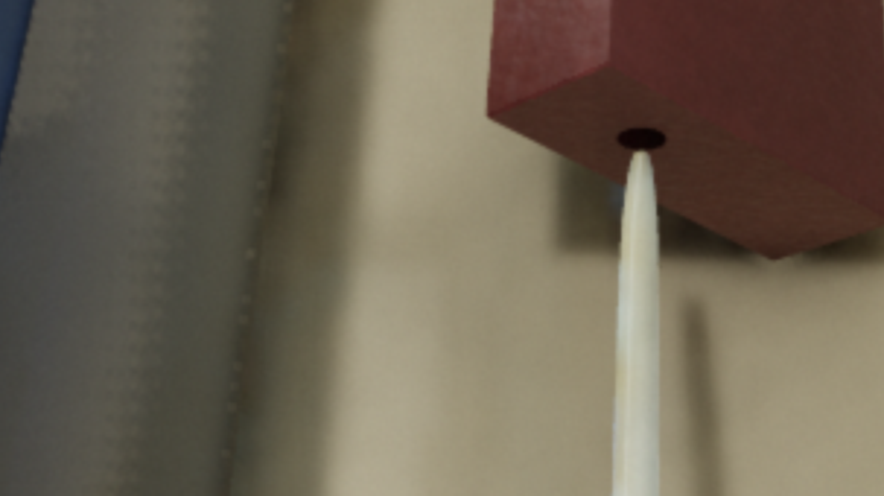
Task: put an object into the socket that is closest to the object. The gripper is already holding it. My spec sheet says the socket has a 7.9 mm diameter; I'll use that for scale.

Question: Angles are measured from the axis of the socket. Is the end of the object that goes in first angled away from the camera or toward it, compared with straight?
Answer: away
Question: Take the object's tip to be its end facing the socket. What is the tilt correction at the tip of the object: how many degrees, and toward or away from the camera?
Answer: 23° toward the camera
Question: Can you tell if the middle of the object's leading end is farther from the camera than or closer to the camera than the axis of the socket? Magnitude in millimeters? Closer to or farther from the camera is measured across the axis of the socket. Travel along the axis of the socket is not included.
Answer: 8.5 mm closer
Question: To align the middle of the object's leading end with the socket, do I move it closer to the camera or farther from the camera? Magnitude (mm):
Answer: 8.5 mm farther
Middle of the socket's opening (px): (641, 139)
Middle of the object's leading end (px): (641, 154)
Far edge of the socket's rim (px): (641, 150)
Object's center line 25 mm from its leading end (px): (638, 268)
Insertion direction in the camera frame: [0.05, -0.86, 0.51]
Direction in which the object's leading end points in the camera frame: [0.06, -0.59, 0.80]
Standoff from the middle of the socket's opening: 7.1 mm
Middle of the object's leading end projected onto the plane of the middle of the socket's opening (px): (642, 113)
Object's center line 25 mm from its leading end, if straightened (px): (637, 306)
